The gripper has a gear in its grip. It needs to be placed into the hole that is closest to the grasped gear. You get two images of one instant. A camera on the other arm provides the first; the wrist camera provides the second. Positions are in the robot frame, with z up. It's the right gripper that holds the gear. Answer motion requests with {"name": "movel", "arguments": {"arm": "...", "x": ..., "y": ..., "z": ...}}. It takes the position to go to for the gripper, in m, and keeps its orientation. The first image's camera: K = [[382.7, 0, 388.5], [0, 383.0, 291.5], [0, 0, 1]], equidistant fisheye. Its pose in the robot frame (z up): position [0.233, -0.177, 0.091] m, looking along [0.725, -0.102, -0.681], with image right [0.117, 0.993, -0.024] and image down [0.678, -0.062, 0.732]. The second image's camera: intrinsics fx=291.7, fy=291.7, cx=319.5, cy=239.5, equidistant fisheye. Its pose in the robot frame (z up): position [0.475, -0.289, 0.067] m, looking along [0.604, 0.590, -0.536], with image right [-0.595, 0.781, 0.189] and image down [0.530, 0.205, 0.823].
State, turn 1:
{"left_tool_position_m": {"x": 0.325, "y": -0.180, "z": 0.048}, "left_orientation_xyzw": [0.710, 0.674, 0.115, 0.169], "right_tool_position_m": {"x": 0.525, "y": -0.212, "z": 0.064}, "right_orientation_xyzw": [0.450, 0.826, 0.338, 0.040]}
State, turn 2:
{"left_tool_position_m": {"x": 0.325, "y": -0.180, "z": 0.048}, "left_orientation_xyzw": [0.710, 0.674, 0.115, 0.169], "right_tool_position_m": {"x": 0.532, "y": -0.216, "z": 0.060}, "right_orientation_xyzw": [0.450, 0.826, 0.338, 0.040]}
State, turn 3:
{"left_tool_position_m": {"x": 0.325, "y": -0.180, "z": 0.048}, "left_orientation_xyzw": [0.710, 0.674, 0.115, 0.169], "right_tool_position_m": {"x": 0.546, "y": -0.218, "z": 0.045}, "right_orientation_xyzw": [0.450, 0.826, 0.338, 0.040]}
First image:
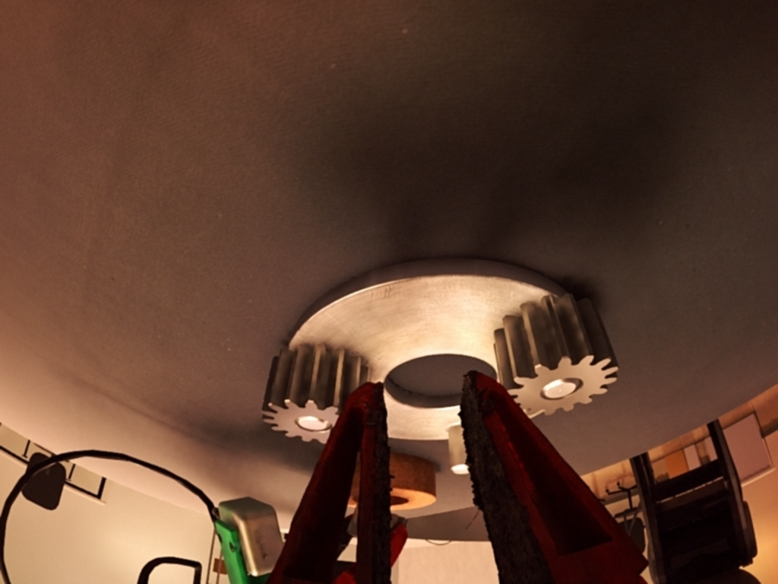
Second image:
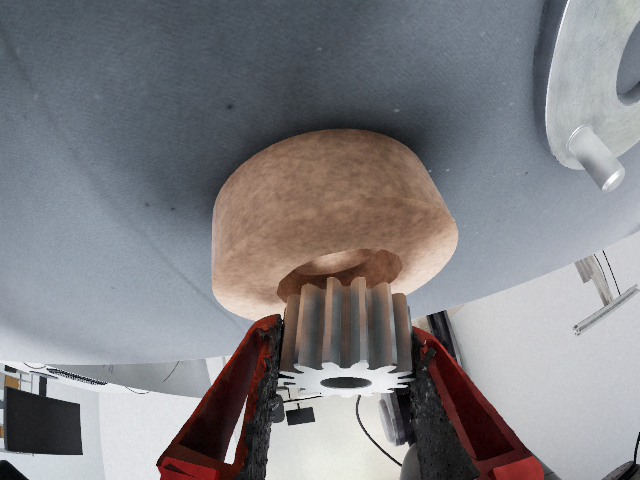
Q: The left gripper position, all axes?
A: {"x": 0.325, "y": -0.180, "z": 0.048}
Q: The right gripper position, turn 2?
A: {"x": 0.532, "y": -0.216, "z": 0.060}
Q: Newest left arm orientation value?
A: [0.710, 0.674, 0.115, 0.169]
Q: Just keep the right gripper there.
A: {"name": "movel", "arguments": {"arm": "right", "x": 0.546, "y": -0.218, "z": 0.045}}
